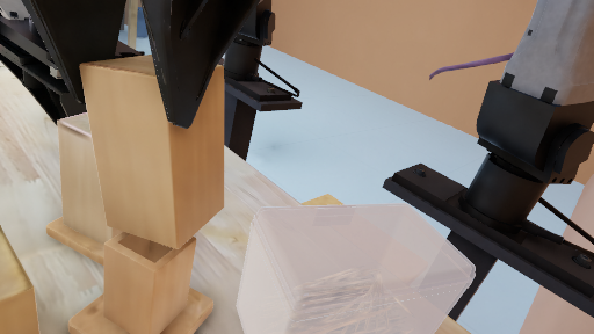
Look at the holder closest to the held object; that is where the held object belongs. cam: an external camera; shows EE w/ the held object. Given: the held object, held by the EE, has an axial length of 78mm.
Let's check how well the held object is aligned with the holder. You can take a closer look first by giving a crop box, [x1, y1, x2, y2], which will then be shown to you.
[0, 4, 330, 334]
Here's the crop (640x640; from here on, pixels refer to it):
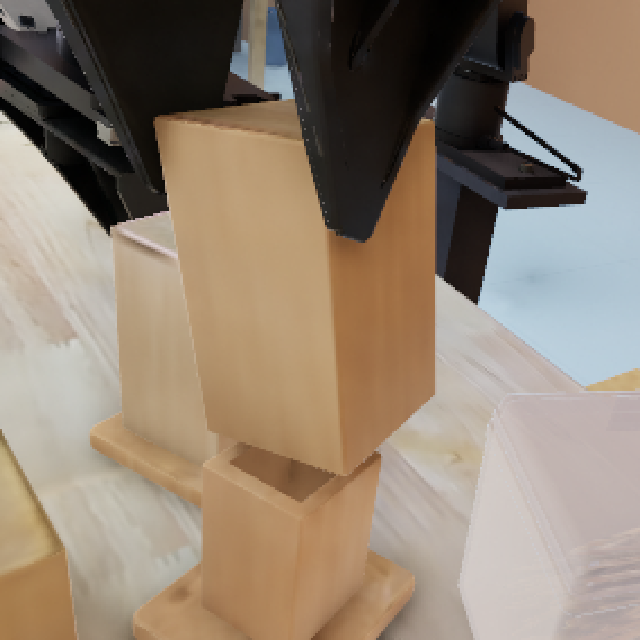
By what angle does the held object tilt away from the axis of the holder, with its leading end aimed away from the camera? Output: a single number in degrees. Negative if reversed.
-4
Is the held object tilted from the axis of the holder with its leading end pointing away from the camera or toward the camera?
toward
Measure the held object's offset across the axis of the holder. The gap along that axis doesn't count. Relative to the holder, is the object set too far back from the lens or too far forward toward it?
Too far back from the lens, 11.7 mm.
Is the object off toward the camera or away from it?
away
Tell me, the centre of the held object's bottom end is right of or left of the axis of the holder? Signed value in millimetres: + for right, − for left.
6.8
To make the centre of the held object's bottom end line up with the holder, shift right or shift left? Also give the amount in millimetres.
left, 6.8 mm
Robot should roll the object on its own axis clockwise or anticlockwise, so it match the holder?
clockwise
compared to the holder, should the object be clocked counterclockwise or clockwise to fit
clockwise
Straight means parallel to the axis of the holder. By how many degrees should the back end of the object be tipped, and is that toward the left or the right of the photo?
9°, toward the right.
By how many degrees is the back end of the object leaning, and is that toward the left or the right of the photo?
9°, toward the left.
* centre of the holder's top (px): (297, 458)
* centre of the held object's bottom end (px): (329, 410)
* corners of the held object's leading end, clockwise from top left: (204, 431), (316, 359), (438, 393), (346, 478)
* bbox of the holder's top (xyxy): [198, 406, 385, 522]
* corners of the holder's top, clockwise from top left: (198, 463), (292, 406), (385, 454), (302, 522)
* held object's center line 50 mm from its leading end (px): (315, 236)
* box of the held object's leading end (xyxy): [204, 359, 438, 478]
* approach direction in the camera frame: [-0.25, 0.86, 0.44]
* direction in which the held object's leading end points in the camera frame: [-0.09, 0.90, 0.42]
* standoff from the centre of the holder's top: 7.0 mm
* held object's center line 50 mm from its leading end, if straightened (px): (347, 243)
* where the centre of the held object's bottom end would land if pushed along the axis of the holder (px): (327, 430)
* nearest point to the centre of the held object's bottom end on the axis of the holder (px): (298, 437)
